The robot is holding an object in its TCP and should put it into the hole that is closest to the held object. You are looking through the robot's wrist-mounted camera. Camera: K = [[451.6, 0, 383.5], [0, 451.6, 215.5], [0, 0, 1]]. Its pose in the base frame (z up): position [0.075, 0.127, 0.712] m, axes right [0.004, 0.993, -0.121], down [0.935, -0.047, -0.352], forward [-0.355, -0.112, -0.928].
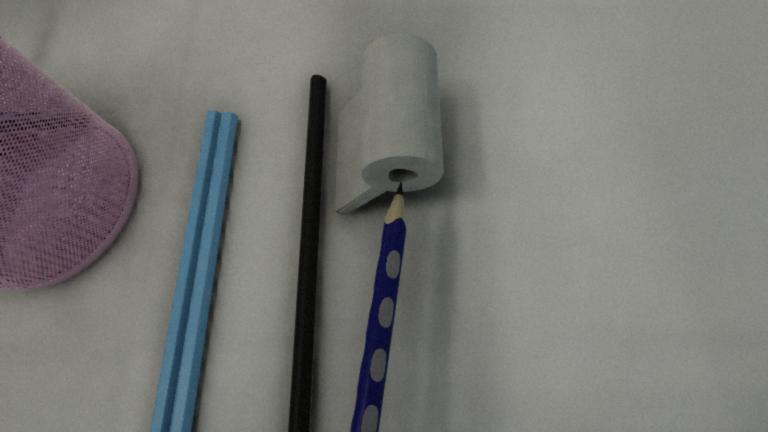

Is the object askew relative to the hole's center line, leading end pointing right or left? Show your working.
Leading end at [401, 182]
50 mm back along its center line: [376, 344]
If it were straight, that would be at [404, 347]
The difference has a component of 27.4 px left
At about 3.66 px/mm, that's 27.4 / 3.66 = 7.5 mm
Its back end leans asin(7.5 / 50) = 9° that way, so its leading end points right
Answer: right
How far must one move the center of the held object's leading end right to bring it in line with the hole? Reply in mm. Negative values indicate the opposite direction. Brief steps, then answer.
Leading end at [401, 182], hole at [402, 175]
Gap along the axis ≈ 2.6 mm
Pushed straight in, it lands at [400, 175]
Its miss has a component of 1.0 px left
Scale that way ≈ 3.15 px/mm
Offset = 1.0 / 3.15 = 0.3 mm
Answer: +0.3
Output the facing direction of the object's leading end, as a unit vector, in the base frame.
[-0.99, 0.14, -0.07]
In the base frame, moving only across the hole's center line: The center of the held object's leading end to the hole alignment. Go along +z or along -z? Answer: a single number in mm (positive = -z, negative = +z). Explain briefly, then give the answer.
Move right ≈ 0.3 mm, along [0.00, 1.00, -0.08]
Move farther from the camera ≈ 0.3 mm, along [0.00, -0.08, -1.00]
z: 0.3 × -0.08 + 0.3 × -1.0 = -0.3 mm
Answer: +0.3
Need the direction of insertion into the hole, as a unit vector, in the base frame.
[-1.00, 0.00, 0.00]
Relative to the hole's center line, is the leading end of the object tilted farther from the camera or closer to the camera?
farther
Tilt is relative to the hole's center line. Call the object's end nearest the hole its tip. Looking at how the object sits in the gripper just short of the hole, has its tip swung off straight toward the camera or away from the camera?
Its tip has swung 4° away from the camera.
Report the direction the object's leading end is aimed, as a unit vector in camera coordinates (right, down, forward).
[0.15, -0.90, 0.40]
